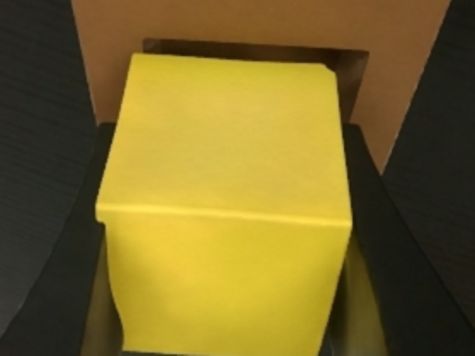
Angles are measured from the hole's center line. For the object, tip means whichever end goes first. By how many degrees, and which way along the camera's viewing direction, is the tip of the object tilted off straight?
15° away from the camera

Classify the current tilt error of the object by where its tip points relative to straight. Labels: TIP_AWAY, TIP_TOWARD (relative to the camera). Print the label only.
TIP_AWAY

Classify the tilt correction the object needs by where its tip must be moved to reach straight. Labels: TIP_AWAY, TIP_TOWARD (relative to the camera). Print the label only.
TIP_TOWARD

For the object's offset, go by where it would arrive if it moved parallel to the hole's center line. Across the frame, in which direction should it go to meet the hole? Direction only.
right

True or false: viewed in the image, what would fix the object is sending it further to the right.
True
